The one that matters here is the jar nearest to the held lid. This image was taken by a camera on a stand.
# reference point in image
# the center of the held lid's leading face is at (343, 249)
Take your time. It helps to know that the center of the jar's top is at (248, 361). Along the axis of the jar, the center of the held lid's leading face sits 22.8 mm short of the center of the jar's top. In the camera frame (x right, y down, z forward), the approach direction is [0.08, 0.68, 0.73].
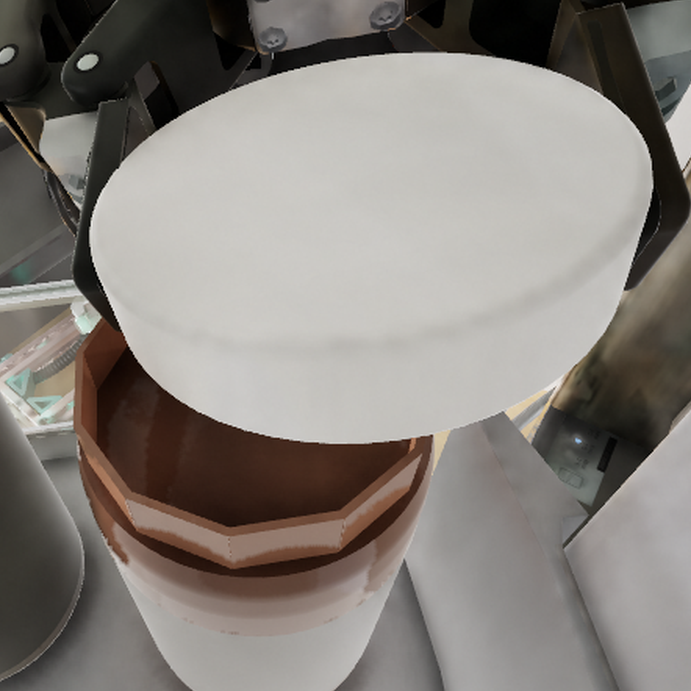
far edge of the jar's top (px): (260, 247)
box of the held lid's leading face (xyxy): [121, 133, 622, 444]
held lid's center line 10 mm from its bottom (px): (338, 195)
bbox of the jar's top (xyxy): [72, 248, 435, 534]
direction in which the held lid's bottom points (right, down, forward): [0.23, 0.70, 0.68]
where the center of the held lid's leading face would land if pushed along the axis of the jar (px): (332, 344)
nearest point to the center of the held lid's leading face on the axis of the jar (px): (244, 267)
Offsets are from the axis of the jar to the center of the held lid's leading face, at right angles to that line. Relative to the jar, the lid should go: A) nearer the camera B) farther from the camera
A
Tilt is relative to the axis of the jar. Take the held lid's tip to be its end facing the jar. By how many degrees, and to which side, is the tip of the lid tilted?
9° to the right
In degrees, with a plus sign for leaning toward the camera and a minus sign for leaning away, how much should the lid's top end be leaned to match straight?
+2°
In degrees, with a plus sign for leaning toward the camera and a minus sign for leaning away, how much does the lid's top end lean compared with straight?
-2°
